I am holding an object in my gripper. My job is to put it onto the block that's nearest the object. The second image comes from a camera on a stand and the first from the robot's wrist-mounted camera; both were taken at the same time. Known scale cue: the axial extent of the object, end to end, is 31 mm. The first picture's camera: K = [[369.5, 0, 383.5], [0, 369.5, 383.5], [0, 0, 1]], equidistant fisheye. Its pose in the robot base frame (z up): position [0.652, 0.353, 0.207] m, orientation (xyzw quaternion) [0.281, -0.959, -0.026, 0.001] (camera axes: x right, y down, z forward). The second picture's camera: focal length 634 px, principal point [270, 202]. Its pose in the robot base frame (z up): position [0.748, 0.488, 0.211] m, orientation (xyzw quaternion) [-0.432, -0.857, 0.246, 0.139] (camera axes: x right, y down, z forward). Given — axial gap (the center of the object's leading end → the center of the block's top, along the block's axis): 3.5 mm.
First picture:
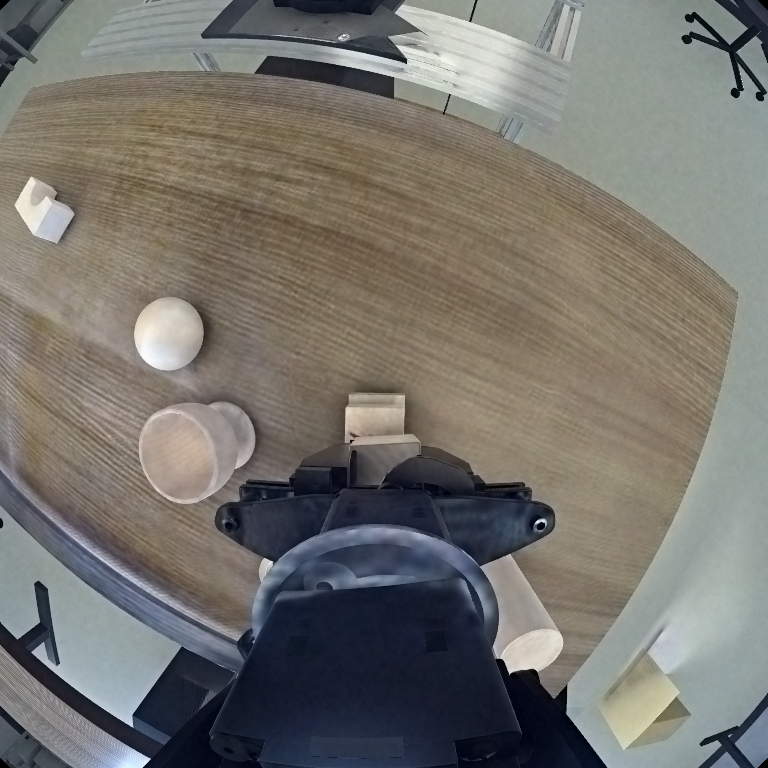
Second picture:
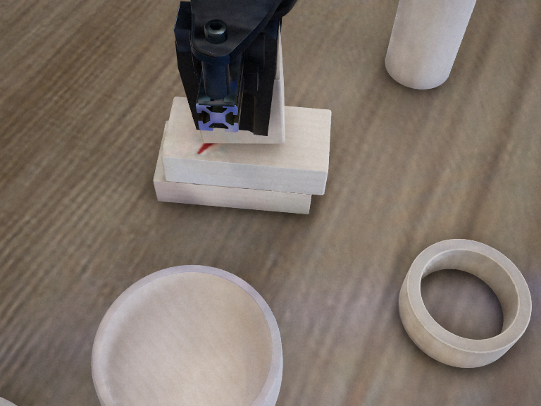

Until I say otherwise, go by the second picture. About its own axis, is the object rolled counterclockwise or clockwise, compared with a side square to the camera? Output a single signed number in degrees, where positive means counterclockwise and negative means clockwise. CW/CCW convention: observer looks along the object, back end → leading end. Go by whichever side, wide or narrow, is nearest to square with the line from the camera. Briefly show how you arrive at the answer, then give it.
Across its leading end, its midline runs from [203, 113] to [285, 113]
Square to the camera, that would run from [203, 119] to [285, 107]
So it's rolled about 10° clockwise
Final answer: -10
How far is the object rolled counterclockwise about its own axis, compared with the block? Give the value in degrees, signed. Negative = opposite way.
3
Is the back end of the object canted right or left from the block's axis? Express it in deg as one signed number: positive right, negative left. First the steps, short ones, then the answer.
Leading end at [244, 113]
10 mm back along its center line: [241, 94]
If it were straight, that would be at [244, 94]
The difference has a component of 2.4 px left
At about 2.85 px/mm, that's 2.4 / 2.85 = 0.8 mm
Its back end leans asin(0.8 / 10) = 5° that way, so its leading end points right
Final answer: -5
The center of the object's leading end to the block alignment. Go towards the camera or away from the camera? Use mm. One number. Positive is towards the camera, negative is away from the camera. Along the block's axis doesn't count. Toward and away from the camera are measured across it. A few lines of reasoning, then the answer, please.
The second picture: leading end at [244, 113], block at [248, 132]
The first picture: leading end at [384, 465], block at [373, 467]
Let g be the gap along the axis, d the offset away from the second picture's camera, and s the offset to the right in the second picture
s ≈ -1.4 mm
In the second picture it looks 6.7 mm out along the axis: 0.63 g + 0.78 d = 6.7
In the first picture it looks 5.2 mm across the axis (right is positive): 0.97 d + 0.24 s = 5.2
Solving: g = 3.6 mm, d = 5.7 mm
Final answer: 5.7
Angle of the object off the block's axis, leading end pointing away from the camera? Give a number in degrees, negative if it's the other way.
-1
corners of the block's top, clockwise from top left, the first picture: [345, 405], [405, 408], [400, 523], [343, 520]
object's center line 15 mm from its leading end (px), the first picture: [384, 471]
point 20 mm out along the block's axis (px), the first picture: [371, 479]
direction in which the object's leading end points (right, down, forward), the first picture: [0.01, 0.04, 1.00]
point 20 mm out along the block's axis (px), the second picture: [248, 94]
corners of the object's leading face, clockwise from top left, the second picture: [207, 84], [286, 84], [284, 144], [199, 144]
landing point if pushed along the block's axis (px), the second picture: [244, 119]
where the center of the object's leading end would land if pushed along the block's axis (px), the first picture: [384, 463]
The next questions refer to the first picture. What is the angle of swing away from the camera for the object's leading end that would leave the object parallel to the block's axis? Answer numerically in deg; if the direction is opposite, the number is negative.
-5
